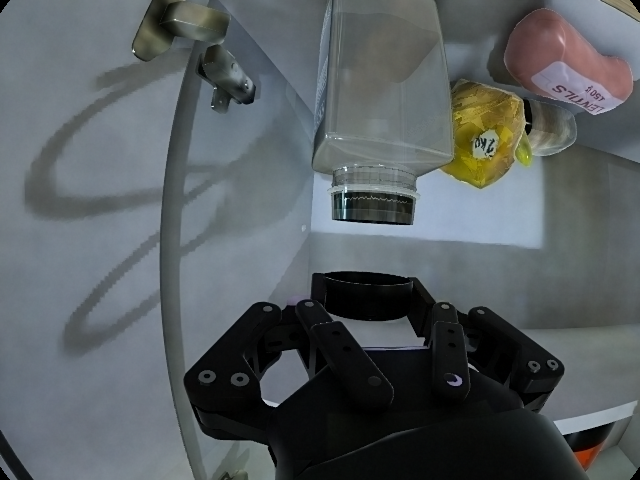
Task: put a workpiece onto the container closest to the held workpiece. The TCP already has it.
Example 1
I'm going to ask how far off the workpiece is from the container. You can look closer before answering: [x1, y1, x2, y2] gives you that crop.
[300, 190, 460, 350]
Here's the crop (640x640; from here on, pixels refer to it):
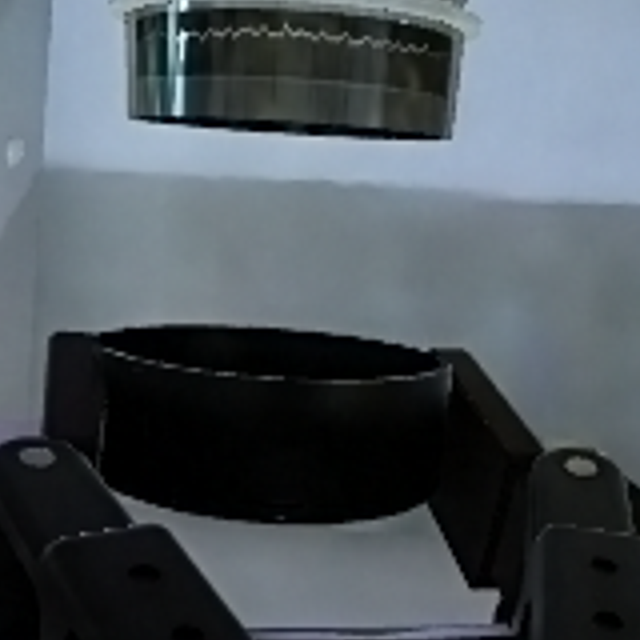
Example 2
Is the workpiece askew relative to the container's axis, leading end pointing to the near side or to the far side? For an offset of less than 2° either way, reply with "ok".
ok
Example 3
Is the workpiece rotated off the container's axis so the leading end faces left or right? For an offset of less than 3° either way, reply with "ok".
ok
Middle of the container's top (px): (289, 128)
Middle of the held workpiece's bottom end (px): (270, 349)
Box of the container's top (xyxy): [126, 116, 452, 140]
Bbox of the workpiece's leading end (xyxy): [90, 324, 451, 382]
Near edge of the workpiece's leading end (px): (267, 379)
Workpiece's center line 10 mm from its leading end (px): (265, 414)
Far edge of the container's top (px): (289, 134)
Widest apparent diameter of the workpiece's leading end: 363 px
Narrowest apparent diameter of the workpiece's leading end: 52 px
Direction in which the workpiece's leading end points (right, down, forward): [0.06, -1.00, -0.01]
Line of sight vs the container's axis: 88°
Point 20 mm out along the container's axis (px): (280, 263)
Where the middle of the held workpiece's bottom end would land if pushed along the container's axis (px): (286, 128)
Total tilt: 1°
